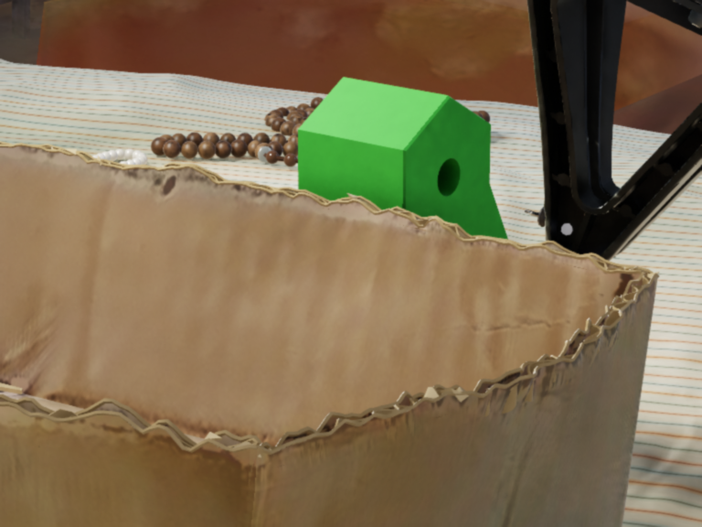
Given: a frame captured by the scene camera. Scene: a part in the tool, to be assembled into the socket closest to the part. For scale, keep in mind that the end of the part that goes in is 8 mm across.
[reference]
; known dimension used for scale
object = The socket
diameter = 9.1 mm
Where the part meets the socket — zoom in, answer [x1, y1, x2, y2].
[300, 70, 600, 370]
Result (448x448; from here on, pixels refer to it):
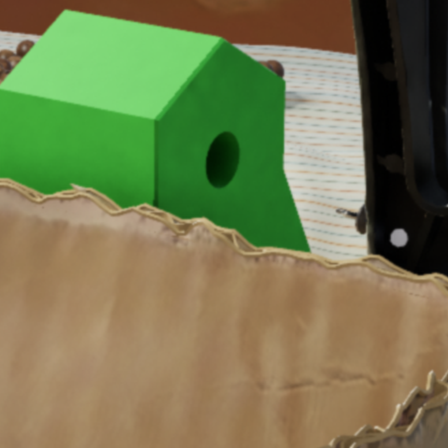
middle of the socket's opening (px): [222, 160]
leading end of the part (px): [336, 210]
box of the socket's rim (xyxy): [205, 131, 239, 188]
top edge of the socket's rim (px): [228, 131]
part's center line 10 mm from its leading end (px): [391, 226]
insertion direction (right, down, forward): [-0.78, -0.19, 0.60]
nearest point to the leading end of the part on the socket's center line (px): [365, 189]
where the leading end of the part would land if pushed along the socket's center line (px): [193, 179]

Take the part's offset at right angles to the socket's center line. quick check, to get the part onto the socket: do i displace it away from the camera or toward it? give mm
away from the camera, 7 mm

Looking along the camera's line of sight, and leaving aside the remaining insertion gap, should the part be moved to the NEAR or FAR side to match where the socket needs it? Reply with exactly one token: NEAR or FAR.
FAR

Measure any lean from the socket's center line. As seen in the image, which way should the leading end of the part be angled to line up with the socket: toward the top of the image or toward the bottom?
bottom

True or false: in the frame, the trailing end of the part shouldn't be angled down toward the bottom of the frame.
True
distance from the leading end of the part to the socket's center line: 0.008 m
